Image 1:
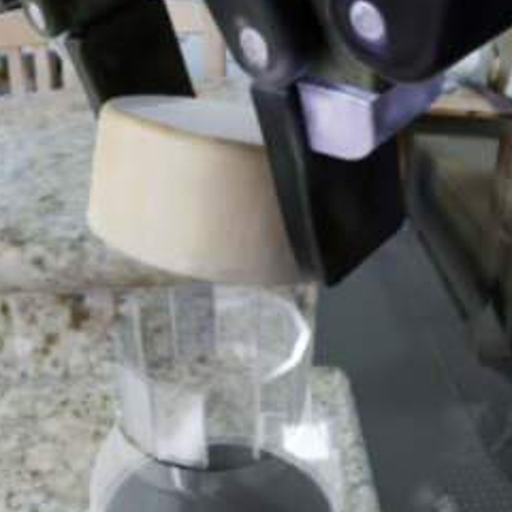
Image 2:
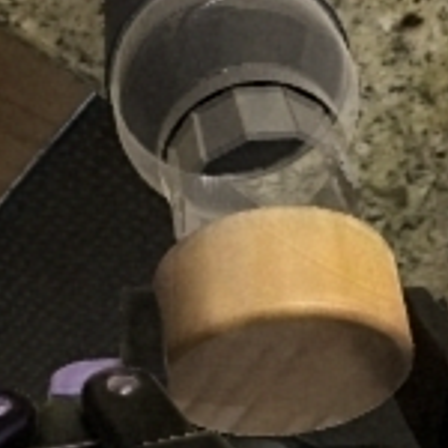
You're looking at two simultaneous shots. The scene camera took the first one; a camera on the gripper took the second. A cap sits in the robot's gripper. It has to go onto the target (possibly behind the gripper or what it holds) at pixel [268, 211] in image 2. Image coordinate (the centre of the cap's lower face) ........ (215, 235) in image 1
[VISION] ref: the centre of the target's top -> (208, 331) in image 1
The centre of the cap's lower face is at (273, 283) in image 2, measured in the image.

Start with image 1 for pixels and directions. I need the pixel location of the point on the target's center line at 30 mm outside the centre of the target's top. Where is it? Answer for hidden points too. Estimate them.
(203, 202)
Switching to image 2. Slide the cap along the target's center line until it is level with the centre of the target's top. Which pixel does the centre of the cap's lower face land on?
(256, 213)
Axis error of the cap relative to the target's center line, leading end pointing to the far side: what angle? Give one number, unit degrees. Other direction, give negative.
-13
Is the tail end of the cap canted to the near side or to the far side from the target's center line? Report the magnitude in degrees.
Far side, 13 degrees
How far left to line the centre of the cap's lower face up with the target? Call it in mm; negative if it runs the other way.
-2.8
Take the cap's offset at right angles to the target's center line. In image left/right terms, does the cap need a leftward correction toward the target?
No
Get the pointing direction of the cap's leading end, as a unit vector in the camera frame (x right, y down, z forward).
[-0.02, -0.78, 0.62]
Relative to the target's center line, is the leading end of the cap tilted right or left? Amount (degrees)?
Right, 6 degrees
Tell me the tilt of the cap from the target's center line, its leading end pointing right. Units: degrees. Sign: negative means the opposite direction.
+6
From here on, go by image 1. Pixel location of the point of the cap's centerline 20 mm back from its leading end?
(233, 135)
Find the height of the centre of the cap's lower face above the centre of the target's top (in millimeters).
23.8 mm
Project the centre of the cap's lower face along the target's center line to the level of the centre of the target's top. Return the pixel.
(218, 335)
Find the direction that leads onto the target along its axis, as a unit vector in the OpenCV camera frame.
[0.05, 0.78, 0.63]
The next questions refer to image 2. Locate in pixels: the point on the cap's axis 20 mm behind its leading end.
(284, 369)
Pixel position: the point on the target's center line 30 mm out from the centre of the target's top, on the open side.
(292, 301)
